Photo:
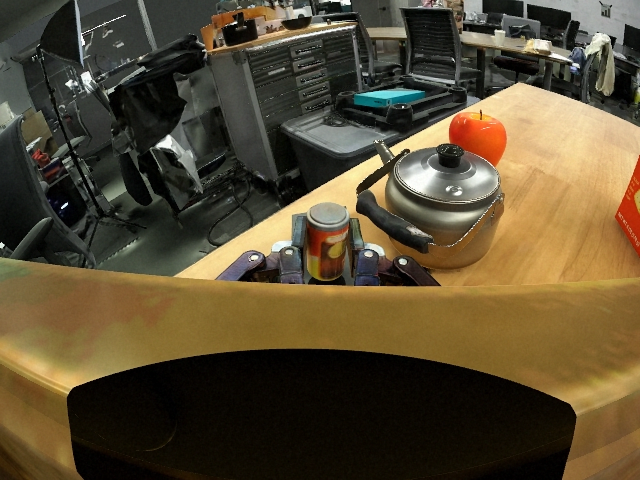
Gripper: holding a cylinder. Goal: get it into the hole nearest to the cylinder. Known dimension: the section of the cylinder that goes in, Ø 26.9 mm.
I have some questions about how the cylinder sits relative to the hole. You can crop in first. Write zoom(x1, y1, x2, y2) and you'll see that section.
zoom(250, 190, 380, 320)
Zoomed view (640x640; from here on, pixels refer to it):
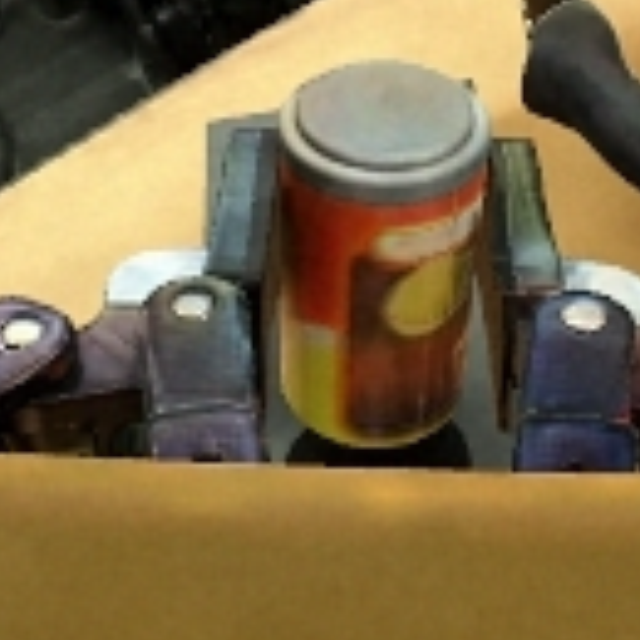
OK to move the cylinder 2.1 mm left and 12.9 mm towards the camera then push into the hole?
No. Swing the cylinder's top 10° left, pivoting on its leading end. Then make that move, and guide it straight in.
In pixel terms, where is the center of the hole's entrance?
[375, 468]
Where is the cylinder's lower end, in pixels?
[372, 384]
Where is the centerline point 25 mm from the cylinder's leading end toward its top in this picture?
[378, 259]
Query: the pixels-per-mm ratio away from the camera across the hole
5.3
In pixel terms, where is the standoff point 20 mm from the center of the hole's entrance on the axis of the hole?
[355, 375]
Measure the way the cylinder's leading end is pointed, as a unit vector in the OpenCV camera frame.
[-0.02, 0.75, 0.66]
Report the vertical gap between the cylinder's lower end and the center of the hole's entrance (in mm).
3.7
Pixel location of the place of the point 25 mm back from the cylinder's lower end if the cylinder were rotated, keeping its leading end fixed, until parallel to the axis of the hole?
[347, 263]
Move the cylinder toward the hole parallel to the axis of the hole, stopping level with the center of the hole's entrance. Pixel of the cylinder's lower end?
[376, 401]
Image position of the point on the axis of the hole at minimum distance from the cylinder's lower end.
[372, 451]
